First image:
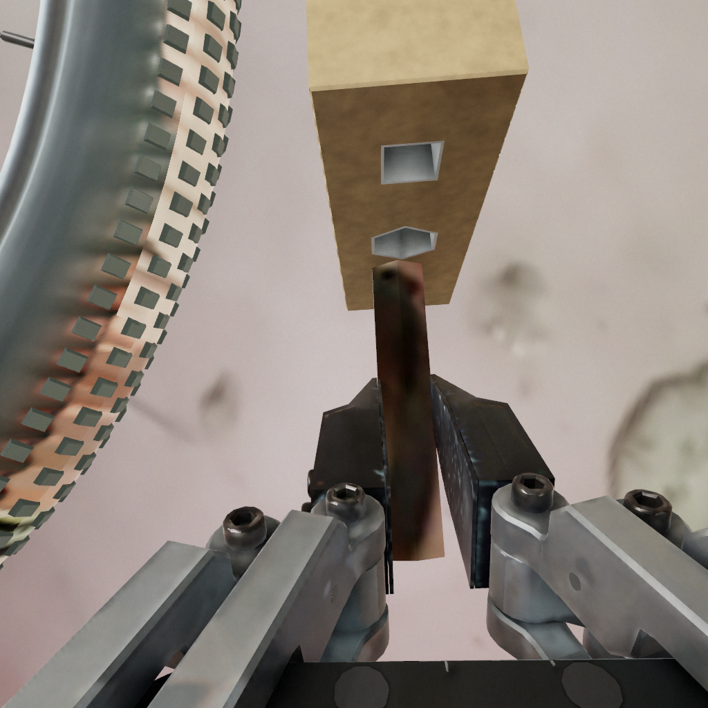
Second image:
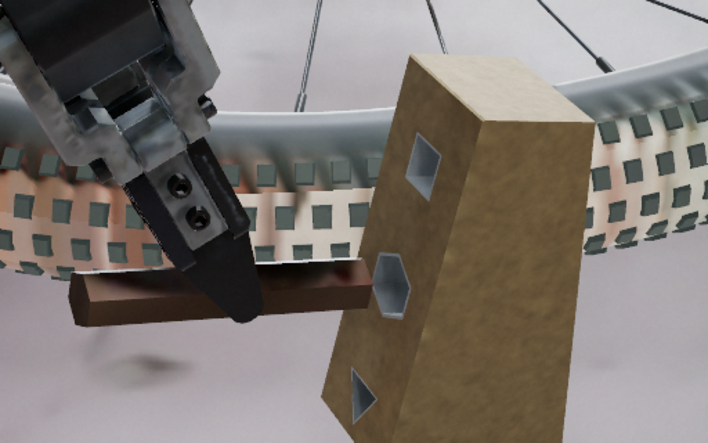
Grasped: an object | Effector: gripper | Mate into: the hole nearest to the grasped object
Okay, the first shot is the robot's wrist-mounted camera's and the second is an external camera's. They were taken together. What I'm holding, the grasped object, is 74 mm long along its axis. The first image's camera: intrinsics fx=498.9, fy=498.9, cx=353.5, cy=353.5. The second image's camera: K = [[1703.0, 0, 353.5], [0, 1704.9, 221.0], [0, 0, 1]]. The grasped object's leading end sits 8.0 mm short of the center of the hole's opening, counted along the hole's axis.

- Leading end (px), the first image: [396, 271]
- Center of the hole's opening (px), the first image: [403, 243]
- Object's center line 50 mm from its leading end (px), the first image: [415, 454]
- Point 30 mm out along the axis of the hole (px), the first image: [413, 345]
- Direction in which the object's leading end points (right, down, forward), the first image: [-0.07, -0.96, 0.26]
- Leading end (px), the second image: [358, 282]
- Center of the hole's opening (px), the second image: [390, 285]
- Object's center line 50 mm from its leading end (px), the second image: [176, 297]
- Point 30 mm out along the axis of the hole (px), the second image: [285, 289]
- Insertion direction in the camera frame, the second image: [0.87, -0.02, 0.49]
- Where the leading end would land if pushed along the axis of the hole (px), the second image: [385, 281]
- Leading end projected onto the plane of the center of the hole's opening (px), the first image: [394, 245]
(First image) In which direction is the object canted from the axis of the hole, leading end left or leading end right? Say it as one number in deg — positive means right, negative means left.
-0.9
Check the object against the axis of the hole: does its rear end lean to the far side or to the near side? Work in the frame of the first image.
Far side
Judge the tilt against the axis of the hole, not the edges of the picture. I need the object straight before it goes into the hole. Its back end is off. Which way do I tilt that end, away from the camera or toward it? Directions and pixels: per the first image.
Toward the camera.
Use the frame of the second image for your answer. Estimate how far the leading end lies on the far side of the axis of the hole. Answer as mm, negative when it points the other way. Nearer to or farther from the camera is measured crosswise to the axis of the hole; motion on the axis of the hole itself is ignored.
2.5
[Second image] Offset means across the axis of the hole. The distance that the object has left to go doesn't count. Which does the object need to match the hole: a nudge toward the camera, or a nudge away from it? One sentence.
It needs a nudge toward the camera.
